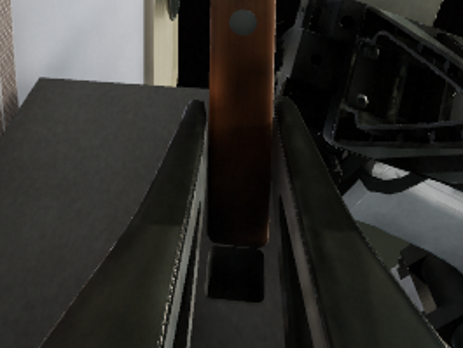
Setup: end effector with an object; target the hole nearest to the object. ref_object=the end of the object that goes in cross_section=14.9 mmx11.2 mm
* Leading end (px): (238, 229)
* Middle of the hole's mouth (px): (235, 272)
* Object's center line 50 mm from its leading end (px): (245, 49)
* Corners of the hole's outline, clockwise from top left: (209, 244), (264, 249), (264, 303), (203, 297)
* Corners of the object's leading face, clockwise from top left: (213, 207), (266, 213), (266, 253), (207, 246)
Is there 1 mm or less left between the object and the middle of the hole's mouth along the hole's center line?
No
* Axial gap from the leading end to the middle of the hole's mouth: 18.9 mm
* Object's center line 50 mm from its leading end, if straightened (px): (247, 81)
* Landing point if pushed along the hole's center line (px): (236, 269)
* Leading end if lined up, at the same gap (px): (237, 232)
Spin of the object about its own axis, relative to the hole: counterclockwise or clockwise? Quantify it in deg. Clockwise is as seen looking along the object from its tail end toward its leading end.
Clockwise, 3 degrees
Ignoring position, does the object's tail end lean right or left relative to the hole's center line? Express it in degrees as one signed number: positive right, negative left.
-1
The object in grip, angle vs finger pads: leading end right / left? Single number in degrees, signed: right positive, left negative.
0
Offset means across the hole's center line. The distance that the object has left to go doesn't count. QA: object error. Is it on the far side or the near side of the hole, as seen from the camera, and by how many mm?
Far side, 0.7 mm
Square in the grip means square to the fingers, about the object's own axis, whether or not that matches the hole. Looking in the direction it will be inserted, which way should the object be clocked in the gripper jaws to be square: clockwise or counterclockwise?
Counterclockwise
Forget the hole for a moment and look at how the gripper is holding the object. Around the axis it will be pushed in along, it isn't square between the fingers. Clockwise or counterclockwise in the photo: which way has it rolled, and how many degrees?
clockwise, 5 degrees
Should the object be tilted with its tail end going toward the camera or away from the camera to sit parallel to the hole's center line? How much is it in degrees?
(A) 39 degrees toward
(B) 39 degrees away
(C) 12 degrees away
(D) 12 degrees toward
D
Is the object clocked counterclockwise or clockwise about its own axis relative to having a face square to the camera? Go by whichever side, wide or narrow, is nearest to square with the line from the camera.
Clockwise
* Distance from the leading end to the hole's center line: 0.7 mm
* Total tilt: 12 degrees
